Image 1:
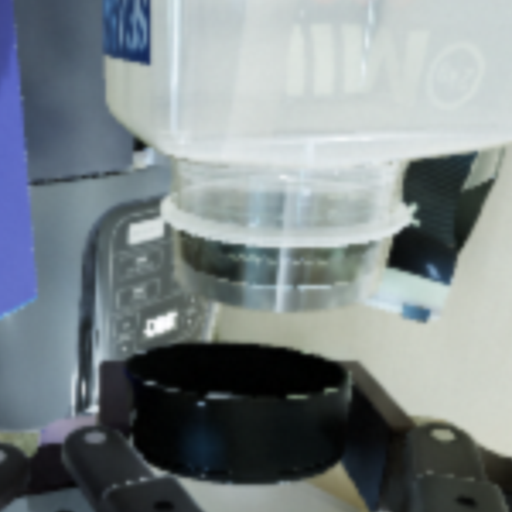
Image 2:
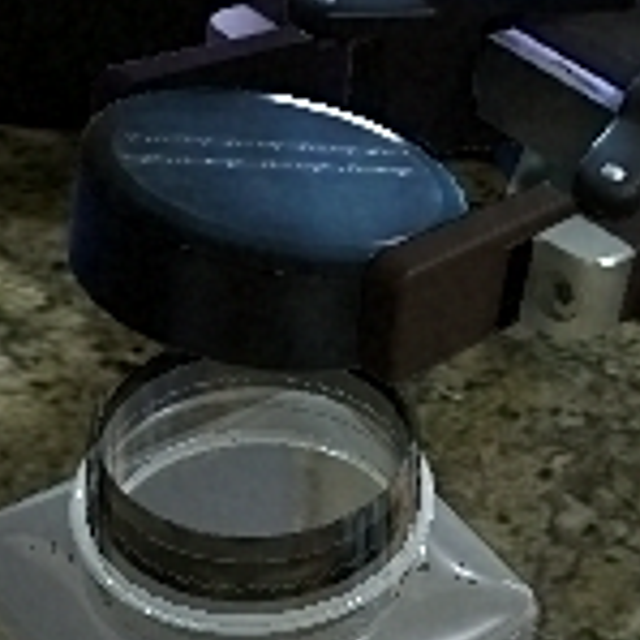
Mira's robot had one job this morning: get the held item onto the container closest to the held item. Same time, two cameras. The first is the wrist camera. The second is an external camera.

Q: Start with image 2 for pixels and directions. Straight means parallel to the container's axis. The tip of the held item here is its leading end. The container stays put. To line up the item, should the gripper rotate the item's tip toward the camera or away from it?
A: Rotate the tip 10° away from the camera.
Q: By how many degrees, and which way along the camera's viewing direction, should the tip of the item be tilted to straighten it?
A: 10° away from the camera
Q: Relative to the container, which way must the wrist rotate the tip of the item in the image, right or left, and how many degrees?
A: Right, 8 degrees
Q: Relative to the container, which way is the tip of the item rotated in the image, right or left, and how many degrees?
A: Left, 8 degrees
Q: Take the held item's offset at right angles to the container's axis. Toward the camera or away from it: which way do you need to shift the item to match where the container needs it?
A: Toward
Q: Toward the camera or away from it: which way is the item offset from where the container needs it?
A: Away
